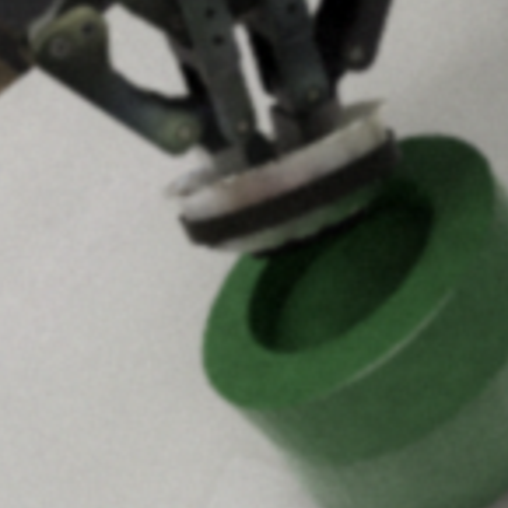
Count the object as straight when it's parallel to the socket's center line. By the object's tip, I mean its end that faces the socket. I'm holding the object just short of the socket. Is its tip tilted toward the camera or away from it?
Toward the camera.

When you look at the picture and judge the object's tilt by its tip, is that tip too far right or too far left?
The tip is too far left.

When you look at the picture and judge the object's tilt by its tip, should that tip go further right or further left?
The tip should go further right.
